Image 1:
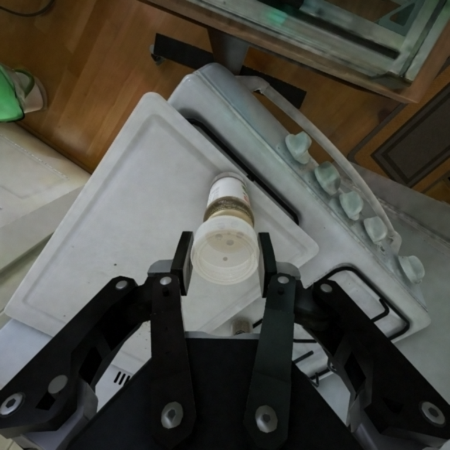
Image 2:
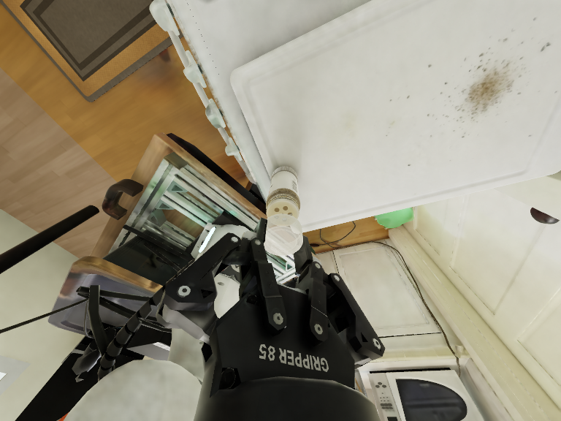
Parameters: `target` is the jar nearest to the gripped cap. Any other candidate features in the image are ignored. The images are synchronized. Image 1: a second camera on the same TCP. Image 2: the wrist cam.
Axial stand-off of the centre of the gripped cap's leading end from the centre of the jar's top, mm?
22.6 mm
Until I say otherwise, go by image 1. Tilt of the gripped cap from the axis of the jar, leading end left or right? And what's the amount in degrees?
0 deg
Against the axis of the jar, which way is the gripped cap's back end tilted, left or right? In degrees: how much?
0 deg
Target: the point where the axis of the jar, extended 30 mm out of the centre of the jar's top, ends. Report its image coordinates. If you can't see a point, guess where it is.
(228, 255)
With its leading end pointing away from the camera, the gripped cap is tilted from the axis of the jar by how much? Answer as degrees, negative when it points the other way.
-1
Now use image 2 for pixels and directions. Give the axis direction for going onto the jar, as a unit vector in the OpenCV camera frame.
[0.04, -0.57, 0.82]
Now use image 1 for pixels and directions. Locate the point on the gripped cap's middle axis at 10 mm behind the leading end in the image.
(225, 251)
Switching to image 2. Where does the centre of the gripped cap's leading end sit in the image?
(281, 229)
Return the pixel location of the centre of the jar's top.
(282, 214)
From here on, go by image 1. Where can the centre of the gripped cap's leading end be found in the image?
(225, 243)
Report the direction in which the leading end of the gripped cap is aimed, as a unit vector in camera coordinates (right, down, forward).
[0.02, -0.47, 0.88]
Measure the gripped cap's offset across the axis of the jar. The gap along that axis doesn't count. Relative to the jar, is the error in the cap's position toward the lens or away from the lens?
Toward the lens
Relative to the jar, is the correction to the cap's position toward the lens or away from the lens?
Away from the lens
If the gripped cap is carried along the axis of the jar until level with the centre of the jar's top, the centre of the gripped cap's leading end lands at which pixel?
(226, 228)
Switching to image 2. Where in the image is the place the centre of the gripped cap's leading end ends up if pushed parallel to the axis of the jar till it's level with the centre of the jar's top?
(282, 217)
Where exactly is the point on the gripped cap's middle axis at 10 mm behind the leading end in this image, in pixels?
(281, 236)
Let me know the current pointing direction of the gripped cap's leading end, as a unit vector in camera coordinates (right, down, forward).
[0.03, -0.56, 0.83]
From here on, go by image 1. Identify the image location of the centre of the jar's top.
(228, 233)
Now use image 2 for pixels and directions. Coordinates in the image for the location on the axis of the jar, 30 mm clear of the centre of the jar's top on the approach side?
(281, 231)
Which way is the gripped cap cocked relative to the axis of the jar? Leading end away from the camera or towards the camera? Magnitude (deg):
1 deg away
